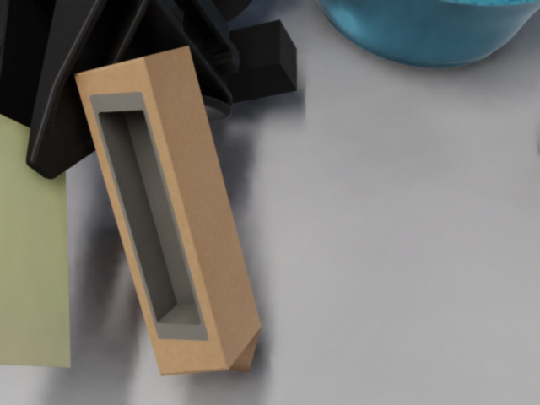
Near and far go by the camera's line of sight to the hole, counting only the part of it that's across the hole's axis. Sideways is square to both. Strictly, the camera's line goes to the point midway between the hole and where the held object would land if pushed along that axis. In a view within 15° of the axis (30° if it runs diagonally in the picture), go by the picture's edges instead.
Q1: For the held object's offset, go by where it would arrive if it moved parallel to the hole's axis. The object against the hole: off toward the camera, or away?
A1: away
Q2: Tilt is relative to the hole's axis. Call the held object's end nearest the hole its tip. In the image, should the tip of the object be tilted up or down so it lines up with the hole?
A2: up
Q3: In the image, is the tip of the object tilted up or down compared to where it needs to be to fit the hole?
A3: down
